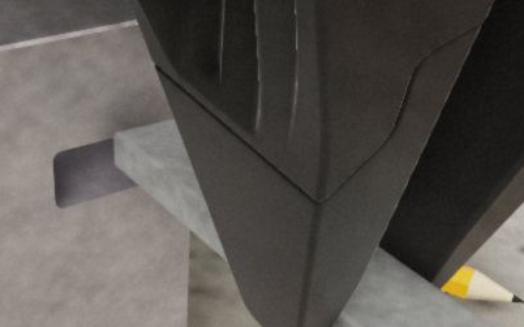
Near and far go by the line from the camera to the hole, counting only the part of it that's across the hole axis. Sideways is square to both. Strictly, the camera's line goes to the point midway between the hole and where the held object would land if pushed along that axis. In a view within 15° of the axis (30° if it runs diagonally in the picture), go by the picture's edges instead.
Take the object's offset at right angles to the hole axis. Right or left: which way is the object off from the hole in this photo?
It's off to the right.

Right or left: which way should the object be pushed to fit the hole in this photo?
It should be pushed to the left.

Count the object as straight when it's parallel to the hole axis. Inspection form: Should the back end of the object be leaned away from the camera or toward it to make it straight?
The back end should be leaned 5° away from the camera.

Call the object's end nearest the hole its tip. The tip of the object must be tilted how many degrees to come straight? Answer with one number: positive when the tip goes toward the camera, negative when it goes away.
+5°

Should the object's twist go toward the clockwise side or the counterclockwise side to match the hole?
counterclockwise

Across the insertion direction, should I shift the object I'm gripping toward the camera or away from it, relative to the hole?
I should shift it away from the camera.

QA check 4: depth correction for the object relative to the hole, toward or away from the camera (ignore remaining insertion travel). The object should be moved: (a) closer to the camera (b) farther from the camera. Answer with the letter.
b

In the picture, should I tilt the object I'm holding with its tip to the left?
No

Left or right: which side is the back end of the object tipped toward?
Right

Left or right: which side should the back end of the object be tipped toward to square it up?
Left
